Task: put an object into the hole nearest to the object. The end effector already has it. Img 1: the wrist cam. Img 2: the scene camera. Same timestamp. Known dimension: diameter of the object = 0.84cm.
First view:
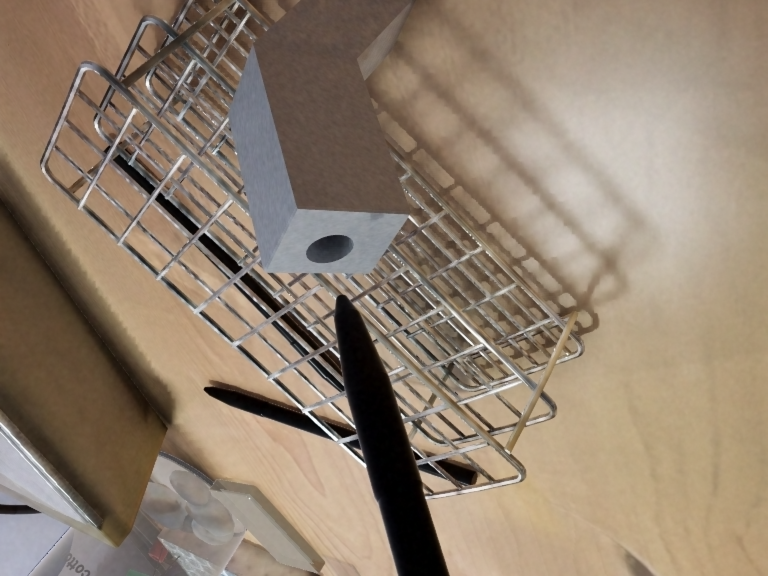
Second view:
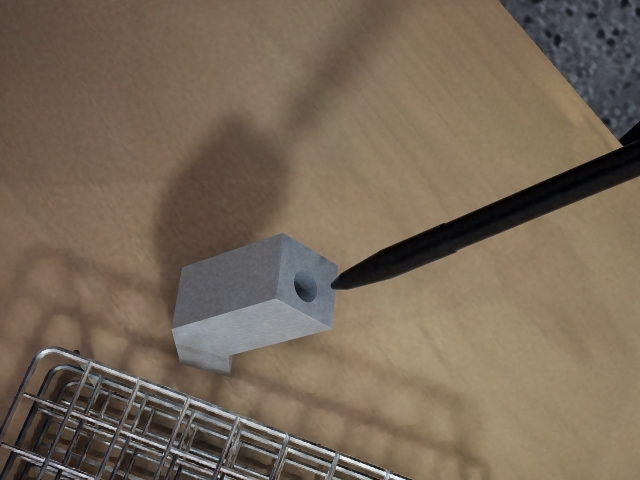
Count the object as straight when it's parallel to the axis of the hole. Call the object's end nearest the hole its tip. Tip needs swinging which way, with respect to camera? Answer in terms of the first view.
Toward the camera.
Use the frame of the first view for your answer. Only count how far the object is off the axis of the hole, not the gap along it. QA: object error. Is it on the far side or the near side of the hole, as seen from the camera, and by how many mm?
Far side, 2.3 mm
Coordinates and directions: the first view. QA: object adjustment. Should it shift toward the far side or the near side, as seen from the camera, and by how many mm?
Near side, 2.3 mm
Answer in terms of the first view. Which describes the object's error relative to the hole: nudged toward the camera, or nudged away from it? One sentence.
It's nudged away from the camera.
